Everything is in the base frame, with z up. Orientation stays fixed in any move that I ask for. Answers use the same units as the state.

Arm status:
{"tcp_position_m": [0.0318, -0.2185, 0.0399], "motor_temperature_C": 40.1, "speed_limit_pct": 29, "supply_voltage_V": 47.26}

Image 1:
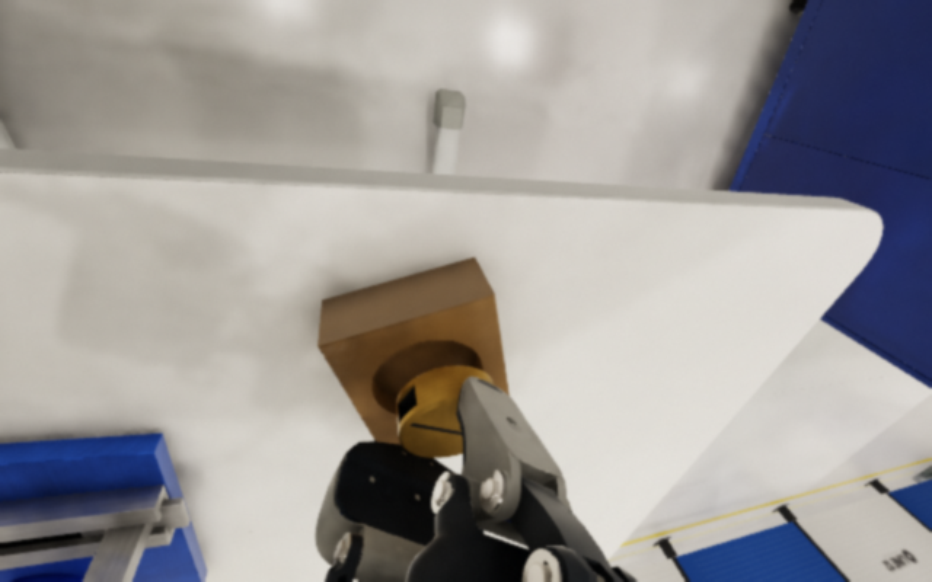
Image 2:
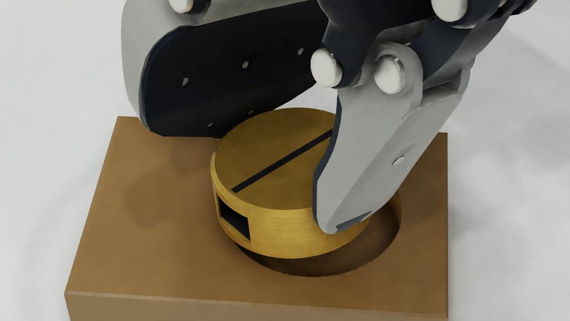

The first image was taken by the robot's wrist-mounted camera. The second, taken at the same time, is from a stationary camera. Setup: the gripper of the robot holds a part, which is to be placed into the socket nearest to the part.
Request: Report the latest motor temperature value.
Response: 40.1 C

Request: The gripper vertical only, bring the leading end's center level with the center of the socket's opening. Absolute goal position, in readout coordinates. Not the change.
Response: [0.0318, -0.2185, 0.0335]
